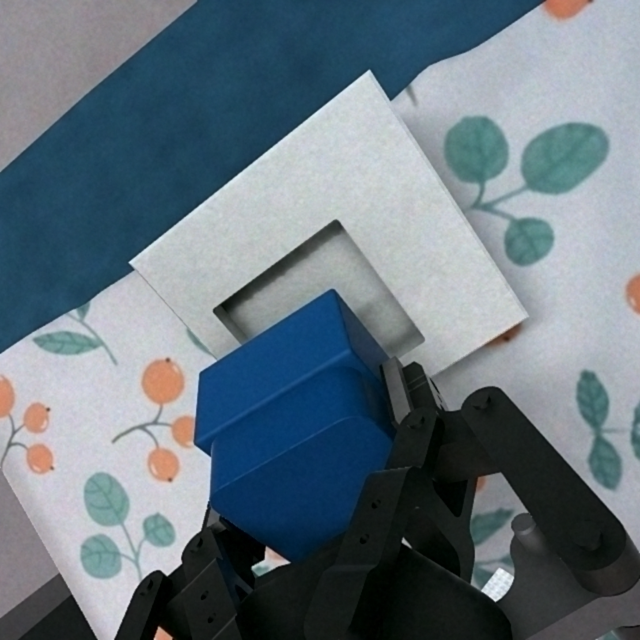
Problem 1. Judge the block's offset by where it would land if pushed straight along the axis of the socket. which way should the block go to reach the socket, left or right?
right

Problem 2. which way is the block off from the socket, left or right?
left

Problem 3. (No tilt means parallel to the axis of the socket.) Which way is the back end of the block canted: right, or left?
It's canted right.

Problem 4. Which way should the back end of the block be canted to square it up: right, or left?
It should be canted left.

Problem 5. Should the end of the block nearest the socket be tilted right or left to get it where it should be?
right

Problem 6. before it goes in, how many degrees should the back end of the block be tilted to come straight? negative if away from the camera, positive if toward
+13°

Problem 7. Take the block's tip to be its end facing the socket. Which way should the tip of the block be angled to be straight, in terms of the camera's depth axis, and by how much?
Away from the camera, 13°

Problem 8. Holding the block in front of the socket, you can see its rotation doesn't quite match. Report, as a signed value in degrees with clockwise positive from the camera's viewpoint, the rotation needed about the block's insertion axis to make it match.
-2 degrees

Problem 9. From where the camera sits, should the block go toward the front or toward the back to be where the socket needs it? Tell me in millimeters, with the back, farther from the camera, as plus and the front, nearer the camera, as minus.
-18 mm

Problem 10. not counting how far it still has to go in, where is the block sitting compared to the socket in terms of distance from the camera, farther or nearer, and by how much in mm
farther, 18 mm

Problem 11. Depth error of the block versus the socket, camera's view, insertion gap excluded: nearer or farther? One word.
farther
